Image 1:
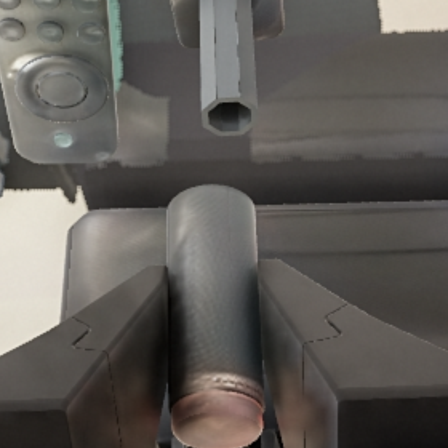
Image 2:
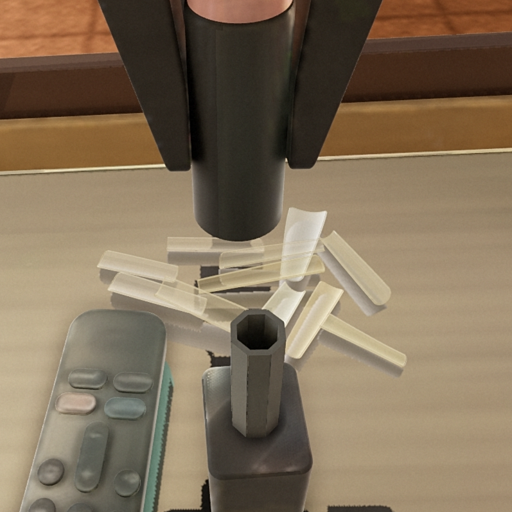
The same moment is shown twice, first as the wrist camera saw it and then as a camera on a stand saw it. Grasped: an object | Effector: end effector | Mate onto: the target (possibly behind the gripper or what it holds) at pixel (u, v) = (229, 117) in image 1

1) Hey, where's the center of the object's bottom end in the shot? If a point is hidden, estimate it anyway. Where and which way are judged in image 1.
[210, 212]
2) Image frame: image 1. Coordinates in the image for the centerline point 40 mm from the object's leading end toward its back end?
[216, 395]
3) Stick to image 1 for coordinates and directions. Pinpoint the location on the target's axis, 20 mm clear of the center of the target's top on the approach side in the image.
[232, 188]
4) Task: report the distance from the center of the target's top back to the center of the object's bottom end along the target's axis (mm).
31.6 mm
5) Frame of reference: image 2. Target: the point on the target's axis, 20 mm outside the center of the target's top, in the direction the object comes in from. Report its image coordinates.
[260, 274]
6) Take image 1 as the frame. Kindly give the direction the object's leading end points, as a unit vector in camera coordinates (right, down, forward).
[0.04, -0.81, 0.59]
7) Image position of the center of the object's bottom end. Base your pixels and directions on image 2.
[237, 209]
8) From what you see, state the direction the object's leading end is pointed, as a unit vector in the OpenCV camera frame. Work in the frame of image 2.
[0.05, 0.69, 0.72]
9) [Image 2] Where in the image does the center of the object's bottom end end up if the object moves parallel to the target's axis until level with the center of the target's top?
[237, 306]
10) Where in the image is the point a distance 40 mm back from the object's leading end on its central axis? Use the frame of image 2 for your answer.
[239, 17]
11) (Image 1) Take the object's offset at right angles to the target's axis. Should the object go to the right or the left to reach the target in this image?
The right
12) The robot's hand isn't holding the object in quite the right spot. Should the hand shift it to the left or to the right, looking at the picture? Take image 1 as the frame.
It should shift it to the right.
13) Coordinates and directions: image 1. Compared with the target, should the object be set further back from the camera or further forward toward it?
Further back
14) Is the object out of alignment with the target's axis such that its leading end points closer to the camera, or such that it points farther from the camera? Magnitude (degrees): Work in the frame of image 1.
Farther, 1°
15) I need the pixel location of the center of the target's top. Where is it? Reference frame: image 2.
[258, 331]
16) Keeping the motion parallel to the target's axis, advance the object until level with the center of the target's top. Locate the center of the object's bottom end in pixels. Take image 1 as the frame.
[208, 95]
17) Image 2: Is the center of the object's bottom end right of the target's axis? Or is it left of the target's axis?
Left
